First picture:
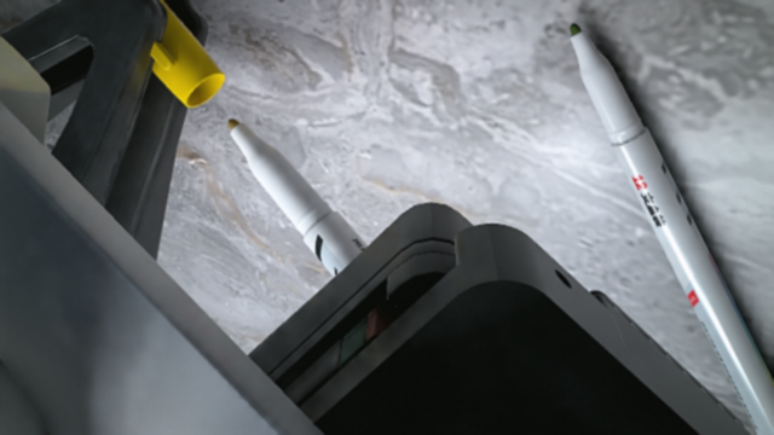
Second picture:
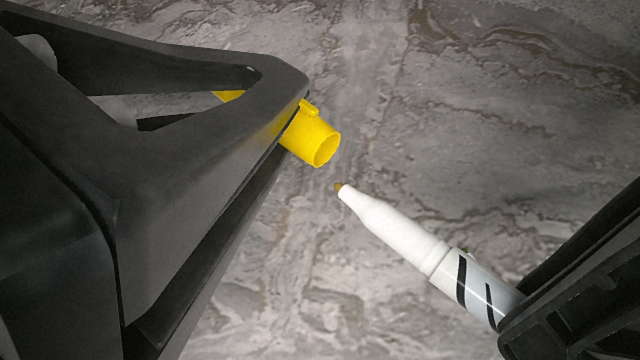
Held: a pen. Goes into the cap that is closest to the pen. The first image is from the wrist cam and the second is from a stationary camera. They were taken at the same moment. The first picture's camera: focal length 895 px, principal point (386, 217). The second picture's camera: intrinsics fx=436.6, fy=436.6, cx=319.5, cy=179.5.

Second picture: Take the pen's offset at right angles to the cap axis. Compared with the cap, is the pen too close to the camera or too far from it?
Too far

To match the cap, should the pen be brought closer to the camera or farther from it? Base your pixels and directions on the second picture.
Closer

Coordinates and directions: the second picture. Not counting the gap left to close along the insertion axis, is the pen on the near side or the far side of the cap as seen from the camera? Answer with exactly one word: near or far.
far

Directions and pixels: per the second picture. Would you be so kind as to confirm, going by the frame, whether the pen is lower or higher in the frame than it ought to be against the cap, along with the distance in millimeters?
Lower, 5.8 mm
